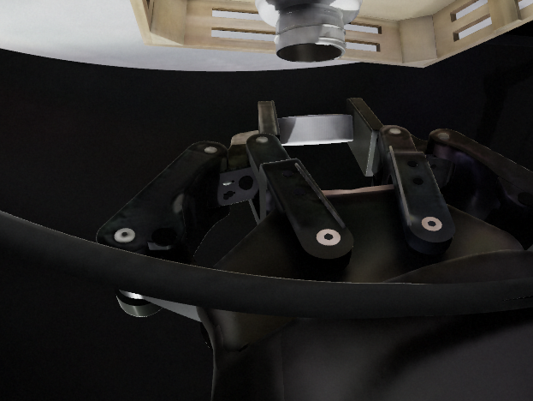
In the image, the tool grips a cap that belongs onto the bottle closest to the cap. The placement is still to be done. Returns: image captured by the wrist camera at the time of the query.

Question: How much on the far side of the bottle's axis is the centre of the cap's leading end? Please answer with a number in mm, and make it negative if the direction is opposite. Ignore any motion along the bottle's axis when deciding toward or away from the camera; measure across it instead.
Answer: -2

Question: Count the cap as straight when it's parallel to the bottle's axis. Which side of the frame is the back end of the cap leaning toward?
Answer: Right

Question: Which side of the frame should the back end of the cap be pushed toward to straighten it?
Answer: Left

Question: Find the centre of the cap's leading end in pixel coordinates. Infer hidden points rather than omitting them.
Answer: [311, 119]

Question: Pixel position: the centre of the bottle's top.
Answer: [310, 53]

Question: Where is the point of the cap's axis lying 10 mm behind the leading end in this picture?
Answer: [312, 140]

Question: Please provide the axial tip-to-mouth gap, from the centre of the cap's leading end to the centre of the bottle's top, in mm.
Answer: 33 mm

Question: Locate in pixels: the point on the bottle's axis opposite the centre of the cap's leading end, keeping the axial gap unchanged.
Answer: [311, 119]

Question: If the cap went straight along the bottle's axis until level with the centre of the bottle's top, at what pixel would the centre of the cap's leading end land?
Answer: [310, 52]
